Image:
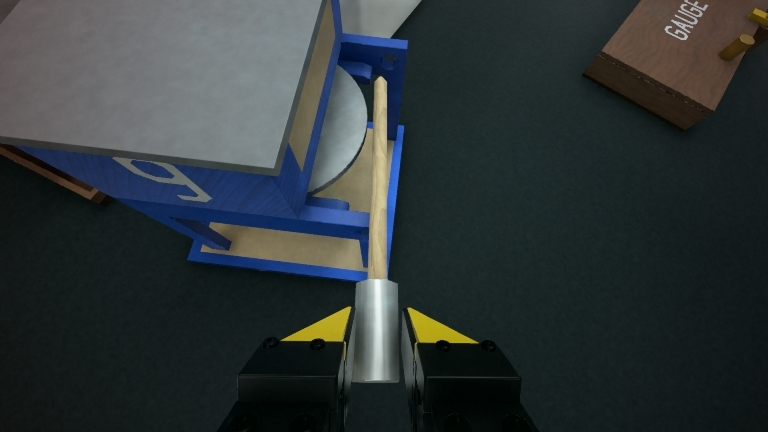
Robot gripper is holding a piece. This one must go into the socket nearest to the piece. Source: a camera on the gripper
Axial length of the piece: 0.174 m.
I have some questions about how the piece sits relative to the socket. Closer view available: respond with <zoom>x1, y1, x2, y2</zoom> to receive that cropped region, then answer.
<zoom>340, 30, 440, 130</zoom>
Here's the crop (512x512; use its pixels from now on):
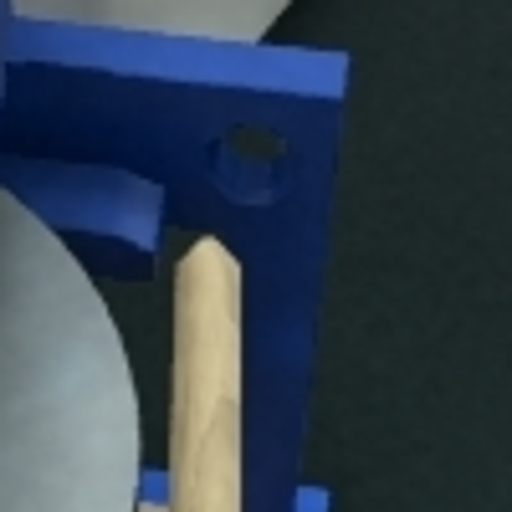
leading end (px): [209, 249]
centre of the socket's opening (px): [252, 165]
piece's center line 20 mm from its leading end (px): [207, 352]
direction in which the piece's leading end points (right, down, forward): [0.01, -0.86, 0.51]
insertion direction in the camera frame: [0.11, -0.93, 0.35]
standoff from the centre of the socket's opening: 12.2 mm
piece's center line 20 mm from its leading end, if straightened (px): [190, 373]
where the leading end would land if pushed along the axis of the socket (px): [220, 177]

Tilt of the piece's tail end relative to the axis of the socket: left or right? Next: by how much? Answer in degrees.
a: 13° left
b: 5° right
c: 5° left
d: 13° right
b

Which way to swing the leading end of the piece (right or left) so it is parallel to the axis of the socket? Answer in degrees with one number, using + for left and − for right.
-5

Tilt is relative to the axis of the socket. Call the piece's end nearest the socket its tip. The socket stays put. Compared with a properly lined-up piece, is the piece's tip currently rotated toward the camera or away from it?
The tip is rotated 11° away from the camera.

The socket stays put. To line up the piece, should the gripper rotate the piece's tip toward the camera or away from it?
Rotate the tip 11° toward the camera.

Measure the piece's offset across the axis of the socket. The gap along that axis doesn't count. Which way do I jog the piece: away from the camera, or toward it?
toward

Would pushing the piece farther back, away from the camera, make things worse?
Yes
